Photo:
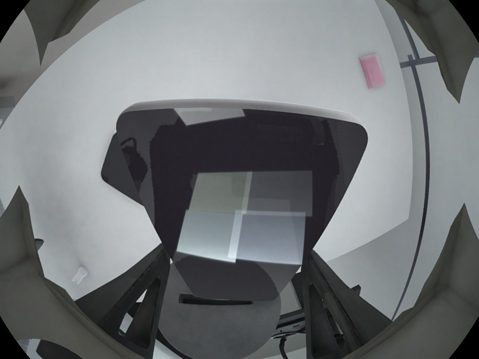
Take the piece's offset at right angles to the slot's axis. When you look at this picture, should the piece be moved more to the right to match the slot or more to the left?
left
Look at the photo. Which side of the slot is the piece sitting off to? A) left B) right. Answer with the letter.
B
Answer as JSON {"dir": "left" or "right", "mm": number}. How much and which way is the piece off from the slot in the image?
{"dir": "right", "mm": 19}
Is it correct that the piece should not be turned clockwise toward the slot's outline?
Yes
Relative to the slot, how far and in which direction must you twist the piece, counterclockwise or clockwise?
Twist it 6° counterclockwise.
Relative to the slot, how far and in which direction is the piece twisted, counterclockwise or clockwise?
It's twisted 6° clockwise.
